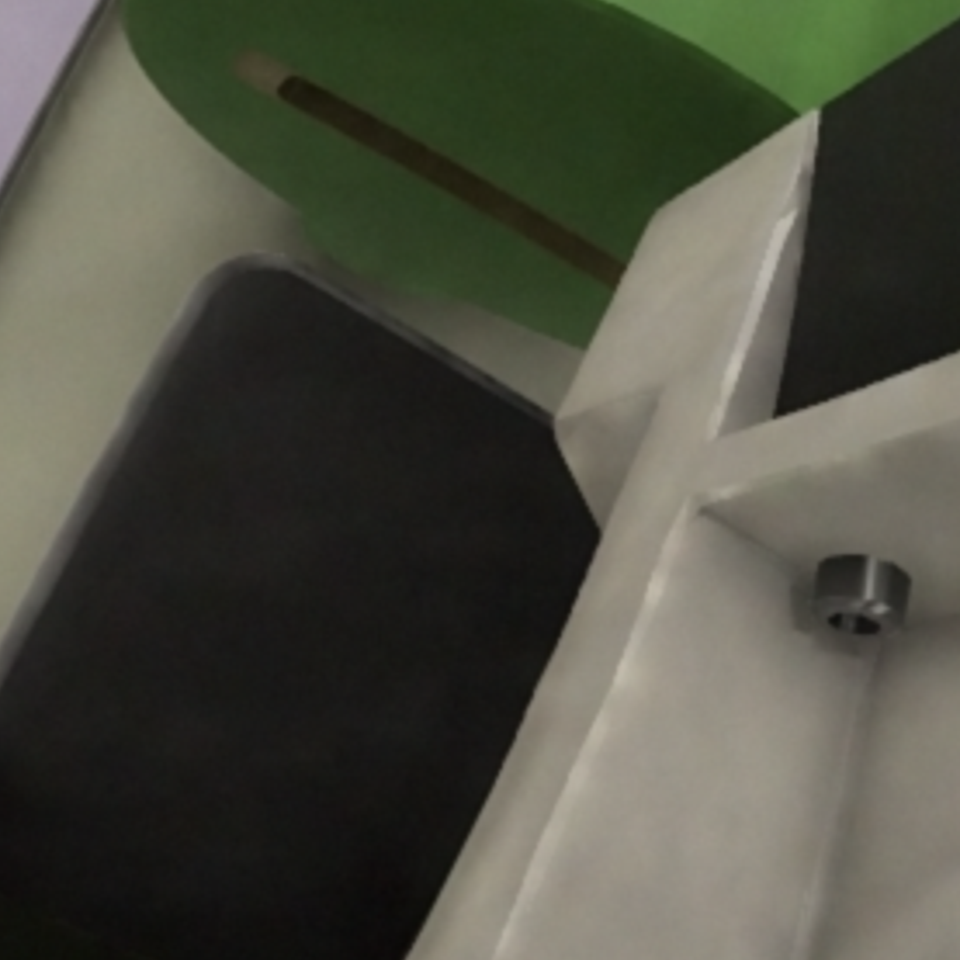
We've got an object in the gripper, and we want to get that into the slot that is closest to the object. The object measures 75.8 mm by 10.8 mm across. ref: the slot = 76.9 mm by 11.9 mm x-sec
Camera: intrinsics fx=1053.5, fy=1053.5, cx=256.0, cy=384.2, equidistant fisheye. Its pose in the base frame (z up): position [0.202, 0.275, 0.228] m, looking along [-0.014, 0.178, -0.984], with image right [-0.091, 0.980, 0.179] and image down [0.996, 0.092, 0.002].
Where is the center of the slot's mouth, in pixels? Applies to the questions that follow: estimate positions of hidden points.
(517, 216)
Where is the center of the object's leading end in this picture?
(457, 359)
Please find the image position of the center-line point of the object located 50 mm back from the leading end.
(293, 674)
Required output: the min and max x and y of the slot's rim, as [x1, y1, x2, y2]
[271, 71, 737, 339]
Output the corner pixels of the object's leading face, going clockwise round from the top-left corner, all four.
(259, 250), (276, 239), (640, 463), (605, 460)
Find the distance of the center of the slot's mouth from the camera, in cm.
15.3 cm
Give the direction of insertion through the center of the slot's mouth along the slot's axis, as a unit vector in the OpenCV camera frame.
[0.43, -0.90, 0.08]
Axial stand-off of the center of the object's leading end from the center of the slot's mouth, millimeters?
21.9 mm
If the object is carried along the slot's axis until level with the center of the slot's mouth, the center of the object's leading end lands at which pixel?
(516, 225)
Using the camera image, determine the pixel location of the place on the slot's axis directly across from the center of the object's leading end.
(456, 353)
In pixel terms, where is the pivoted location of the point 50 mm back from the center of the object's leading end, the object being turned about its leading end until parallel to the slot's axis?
(306, 678)
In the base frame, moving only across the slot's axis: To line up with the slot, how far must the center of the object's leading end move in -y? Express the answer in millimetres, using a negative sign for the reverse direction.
1.6
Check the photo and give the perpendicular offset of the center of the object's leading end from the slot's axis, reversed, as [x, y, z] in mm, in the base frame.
[-0.6, -1.6, 3.7]
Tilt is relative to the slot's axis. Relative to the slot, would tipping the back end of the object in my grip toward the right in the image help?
Yes
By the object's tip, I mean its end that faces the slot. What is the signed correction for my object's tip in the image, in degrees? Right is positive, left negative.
-2°
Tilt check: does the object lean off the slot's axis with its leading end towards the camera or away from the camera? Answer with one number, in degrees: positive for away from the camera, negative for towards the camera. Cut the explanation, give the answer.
3
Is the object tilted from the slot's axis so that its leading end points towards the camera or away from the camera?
away
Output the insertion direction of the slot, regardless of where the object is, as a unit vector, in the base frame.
[-0.94, 0.35, 0.00]
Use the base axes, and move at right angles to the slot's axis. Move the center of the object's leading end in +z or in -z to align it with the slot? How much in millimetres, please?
+z, 3.7 mm
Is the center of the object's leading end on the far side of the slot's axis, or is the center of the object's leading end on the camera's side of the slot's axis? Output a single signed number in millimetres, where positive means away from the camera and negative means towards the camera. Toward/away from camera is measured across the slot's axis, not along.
4.1
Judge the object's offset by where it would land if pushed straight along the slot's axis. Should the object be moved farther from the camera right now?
No
